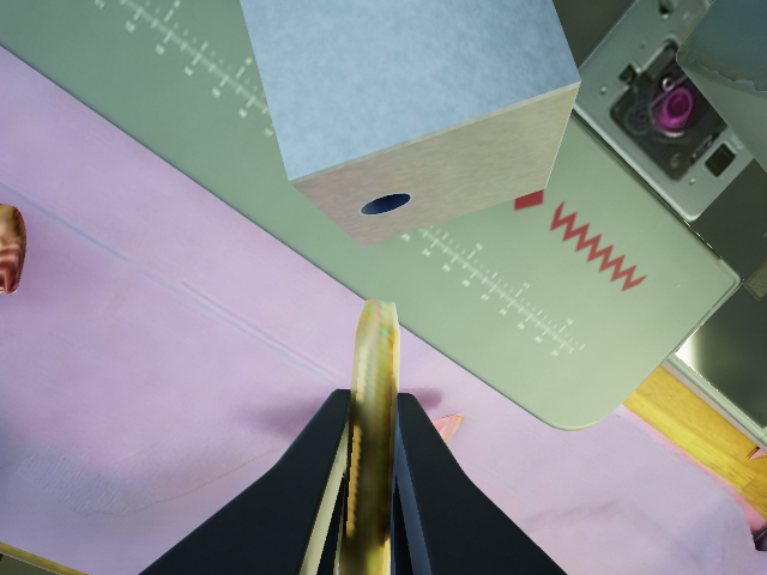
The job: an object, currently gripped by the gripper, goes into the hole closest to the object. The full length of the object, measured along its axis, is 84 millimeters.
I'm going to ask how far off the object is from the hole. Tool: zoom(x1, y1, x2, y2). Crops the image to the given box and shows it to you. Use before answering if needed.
zoom(190, 110, 600, 520)
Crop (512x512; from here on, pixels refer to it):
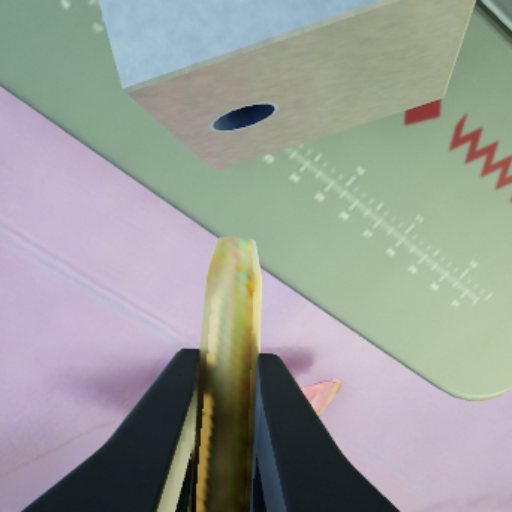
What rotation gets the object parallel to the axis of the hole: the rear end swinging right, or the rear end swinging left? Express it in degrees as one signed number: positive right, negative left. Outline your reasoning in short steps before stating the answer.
Leading end at (236, 234)
30 mm back along its center line: (224, 434)
If it were straight, that would be at (291, 427)
The difference has a component of 66.6 px left
At about 6.74 px/mm, that's 66.6 / 6.74 = 9.9 mm
Its rear end leans asin(9.9 / 30) = 19° that way, so its leading end points right
=> 19
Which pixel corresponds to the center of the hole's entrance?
(243, 117)
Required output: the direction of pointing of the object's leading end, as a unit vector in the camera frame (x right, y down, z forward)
[0.06, -0.99, 0.16]
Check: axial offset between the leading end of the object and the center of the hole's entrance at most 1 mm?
No
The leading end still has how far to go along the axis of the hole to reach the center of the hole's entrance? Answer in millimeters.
17.9 mm
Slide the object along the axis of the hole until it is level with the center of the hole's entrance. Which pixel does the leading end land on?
(205, 127)
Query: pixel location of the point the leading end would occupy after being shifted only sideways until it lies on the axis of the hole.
(275, 224)
